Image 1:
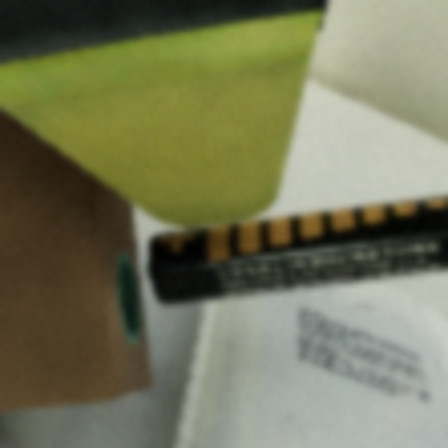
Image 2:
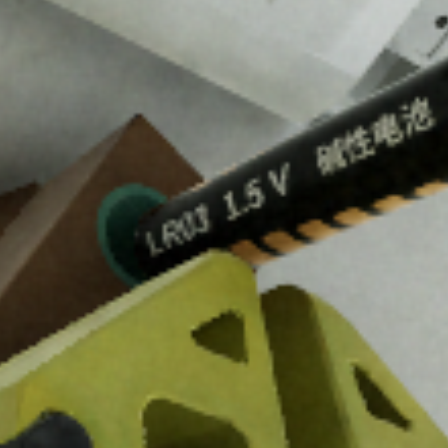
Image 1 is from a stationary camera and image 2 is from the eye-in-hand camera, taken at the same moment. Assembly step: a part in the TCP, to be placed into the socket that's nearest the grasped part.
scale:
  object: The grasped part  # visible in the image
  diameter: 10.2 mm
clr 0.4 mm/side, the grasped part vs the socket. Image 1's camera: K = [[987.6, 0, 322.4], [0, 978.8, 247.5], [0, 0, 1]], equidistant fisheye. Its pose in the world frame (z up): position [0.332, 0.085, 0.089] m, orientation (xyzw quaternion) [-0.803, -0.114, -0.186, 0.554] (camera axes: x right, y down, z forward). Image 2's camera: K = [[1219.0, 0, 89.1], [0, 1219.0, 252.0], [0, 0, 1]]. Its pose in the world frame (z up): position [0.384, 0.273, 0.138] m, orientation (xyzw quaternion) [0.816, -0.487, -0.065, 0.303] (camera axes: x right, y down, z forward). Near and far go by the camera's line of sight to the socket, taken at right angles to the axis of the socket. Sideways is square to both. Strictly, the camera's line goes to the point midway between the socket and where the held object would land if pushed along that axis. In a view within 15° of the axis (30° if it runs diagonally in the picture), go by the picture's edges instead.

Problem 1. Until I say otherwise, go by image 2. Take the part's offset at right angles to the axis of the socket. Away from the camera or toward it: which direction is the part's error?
Toward the camera.
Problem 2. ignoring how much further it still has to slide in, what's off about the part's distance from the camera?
it's too close
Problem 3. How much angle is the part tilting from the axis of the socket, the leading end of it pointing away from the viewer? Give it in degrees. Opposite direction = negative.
-1
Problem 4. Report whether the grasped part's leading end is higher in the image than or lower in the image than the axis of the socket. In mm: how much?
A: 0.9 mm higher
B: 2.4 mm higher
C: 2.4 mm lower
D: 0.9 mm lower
C
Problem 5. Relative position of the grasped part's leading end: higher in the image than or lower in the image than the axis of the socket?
Lower
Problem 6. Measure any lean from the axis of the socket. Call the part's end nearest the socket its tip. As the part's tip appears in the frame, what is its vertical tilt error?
Tip tilted up
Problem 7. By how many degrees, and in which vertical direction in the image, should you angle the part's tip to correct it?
4° down
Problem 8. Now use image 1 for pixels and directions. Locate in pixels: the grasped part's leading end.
[149, 271]
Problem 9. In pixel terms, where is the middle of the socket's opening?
[129, 297]
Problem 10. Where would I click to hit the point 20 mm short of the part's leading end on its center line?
[292, 253]
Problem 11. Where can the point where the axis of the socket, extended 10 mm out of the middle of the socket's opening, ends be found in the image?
[199, 289]
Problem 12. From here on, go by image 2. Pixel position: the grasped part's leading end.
[162, 256]
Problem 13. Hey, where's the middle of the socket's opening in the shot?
[146, 239]
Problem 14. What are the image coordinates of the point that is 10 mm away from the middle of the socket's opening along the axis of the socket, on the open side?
[201, 206]
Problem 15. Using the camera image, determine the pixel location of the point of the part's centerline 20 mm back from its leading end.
[293, 195]
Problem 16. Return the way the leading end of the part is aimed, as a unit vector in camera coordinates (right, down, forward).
[-0.58, 0.29, 0.76]
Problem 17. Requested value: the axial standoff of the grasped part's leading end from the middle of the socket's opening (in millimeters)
3.6 mm
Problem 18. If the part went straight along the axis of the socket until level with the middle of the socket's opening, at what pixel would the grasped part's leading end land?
[143, 267]
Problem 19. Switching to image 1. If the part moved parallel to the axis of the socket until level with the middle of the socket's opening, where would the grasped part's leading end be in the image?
[124, 274]
